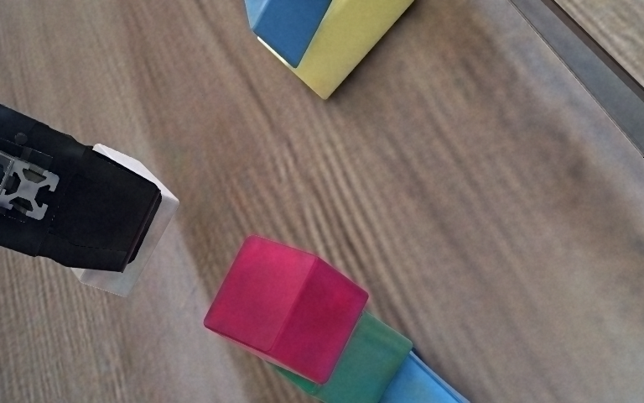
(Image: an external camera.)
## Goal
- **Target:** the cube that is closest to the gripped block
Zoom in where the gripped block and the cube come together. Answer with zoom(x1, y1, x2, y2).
zoom(0, 3, 400, 403)
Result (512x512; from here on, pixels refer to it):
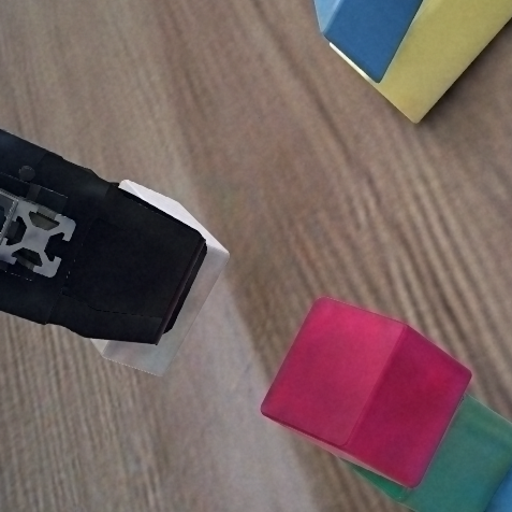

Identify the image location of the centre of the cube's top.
(328, 368)

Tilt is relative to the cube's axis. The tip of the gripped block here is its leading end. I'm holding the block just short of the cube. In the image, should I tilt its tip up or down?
Down

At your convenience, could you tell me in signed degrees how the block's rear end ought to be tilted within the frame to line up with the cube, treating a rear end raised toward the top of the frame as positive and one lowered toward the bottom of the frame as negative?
+8°

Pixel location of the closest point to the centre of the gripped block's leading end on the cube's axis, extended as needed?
(223, 306)

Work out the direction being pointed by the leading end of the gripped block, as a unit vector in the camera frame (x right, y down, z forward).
[0.72, 0.33, 0.61]

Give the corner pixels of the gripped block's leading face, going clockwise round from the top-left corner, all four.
(179, 201), (233, 254), (165, 379), (117, 316)

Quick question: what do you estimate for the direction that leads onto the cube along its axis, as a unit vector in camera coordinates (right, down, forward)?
[0.56, 0.42, 0.71]

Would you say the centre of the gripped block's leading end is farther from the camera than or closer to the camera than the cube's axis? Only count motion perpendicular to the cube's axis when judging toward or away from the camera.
Farther

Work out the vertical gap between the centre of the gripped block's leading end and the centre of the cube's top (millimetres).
34.4

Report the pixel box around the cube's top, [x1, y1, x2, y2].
[254, 290, 405, 452]

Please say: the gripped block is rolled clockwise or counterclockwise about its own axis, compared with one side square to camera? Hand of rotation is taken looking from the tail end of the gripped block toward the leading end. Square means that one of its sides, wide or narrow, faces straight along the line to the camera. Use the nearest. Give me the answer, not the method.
Clockwise

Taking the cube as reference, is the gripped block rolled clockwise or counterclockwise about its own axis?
Clockwise

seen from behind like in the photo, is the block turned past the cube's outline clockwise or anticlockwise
clockwise

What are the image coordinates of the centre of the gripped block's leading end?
(172, 287)

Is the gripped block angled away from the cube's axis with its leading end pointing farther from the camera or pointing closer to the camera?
Closer

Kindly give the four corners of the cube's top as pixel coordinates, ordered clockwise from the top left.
(315, 290), (405, 322), (342, 452), (254, 410)

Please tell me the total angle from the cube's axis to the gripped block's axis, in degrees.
12
